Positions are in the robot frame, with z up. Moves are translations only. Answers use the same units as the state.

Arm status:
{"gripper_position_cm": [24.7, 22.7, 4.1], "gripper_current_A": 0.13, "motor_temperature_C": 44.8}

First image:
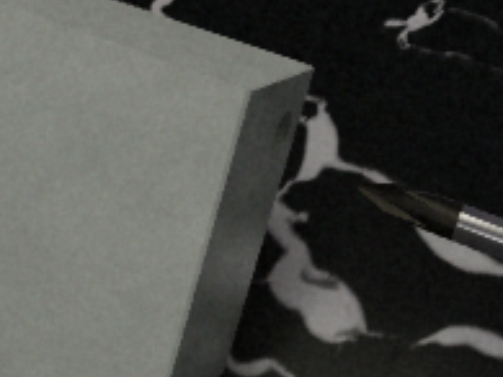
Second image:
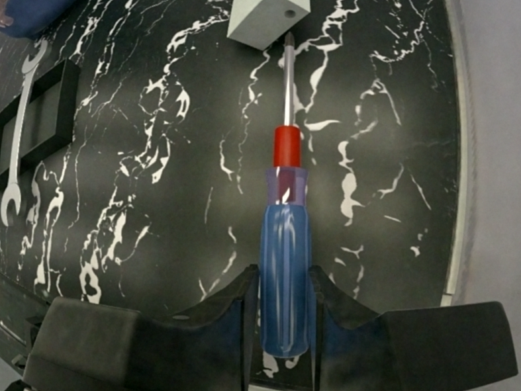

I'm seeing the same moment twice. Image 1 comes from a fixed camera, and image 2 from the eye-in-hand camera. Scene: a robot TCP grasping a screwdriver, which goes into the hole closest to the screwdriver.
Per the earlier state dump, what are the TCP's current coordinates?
[24.7, 22.7, 4.1]

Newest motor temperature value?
44.8 C

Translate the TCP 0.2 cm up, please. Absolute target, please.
[24.7, 22.7, 4.3]
